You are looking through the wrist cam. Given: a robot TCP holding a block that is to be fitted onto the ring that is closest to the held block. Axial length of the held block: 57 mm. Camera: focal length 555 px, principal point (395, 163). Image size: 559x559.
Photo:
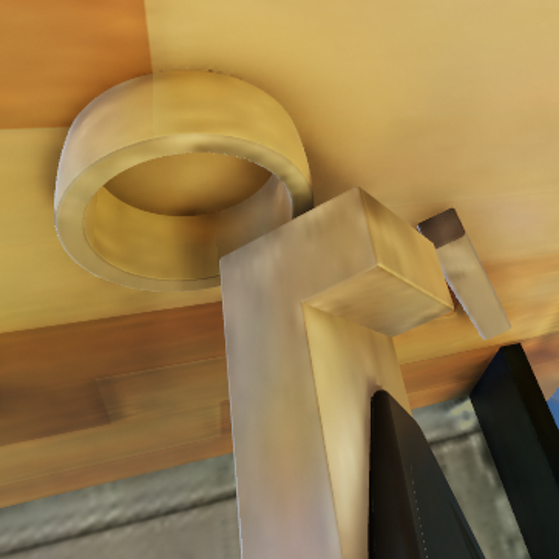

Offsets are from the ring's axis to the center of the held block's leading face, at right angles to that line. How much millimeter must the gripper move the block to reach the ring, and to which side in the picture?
23 mm to the left
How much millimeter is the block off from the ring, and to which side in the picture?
23 mm to the right
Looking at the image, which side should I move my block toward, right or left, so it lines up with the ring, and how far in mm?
Left, 23 mm
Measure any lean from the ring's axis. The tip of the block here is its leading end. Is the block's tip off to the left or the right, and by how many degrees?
The right, 2°
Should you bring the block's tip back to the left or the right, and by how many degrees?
The left, 2°
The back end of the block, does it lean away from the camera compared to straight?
Yes
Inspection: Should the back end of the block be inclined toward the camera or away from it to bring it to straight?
The back end should be inclined 7° toward the camera.
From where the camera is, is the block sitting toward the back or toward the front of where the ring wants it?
back
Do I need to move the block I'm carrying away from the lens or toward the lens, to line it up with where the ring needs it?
I need to move it toward the lens.
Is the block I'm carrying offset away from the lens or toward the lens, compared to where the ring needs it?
It's offset away from the lens.
